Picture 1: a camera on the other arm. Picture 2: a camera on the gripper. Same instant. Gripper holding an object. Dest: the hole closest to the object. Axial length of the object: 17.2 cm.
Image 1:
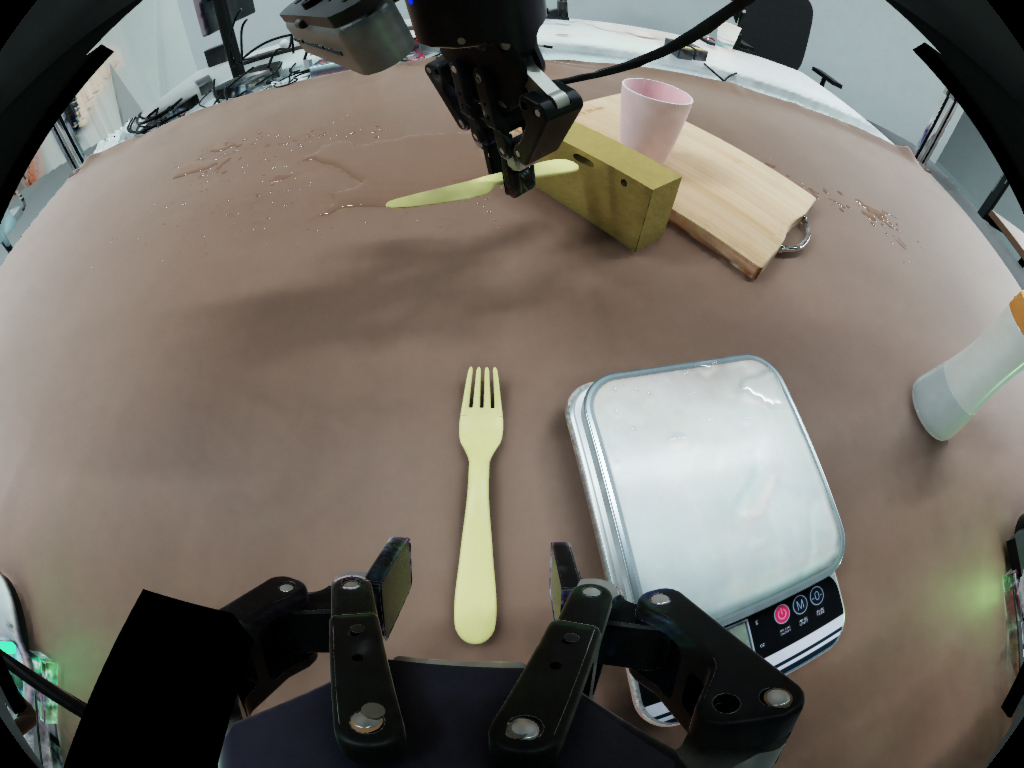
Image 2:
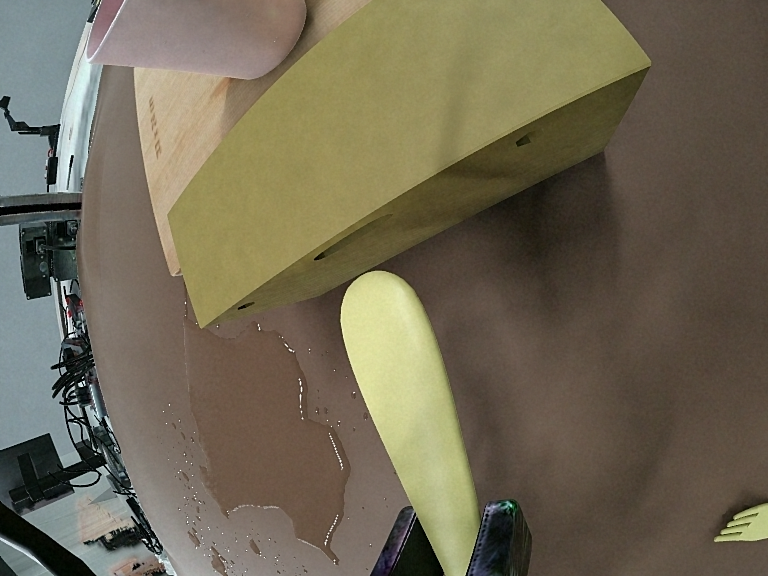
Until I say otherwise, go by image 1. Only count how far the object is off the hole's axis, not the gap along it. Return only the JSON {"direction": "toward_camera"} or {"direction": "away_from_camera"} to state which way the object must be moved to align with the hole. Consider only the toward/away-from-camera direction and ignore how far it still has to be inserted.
{"direction": "toward_camera"}

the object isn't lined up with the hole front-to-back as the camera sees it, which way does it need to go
forward, toward the camera

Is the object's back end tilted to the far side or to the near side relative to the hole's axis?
Near side

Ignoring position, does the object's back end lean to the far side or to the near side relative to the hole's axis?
Near side

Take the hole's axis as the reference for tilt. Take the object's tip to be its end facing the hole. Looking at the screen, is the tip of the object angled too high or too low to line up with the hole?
Too low

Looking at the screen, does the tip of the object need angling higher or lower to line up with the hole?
Higher
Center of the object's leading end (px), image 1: (574, 164)
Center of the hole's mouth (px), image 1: (583, 160)
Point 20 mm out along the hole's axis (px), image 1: (567, 166)
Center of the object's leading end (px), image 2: (364, 274)
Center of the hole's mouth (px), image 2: (350, 238)
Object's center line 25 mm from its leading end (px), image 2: (398, 377)
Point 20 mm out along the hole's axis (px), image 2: (385, 318)
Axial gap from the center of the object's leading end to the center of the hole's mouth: 8.6 mm
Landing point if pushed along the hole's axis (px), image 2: (350, 241)
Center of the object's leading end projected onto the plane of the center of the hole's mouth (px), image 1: (581, 161)

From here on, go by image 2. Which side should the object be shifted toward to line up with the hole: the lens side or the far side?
the lens side

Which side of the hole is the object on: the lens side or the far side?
the far side

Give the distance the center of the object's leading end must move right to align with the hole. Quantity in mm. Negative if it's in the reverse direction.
0.3
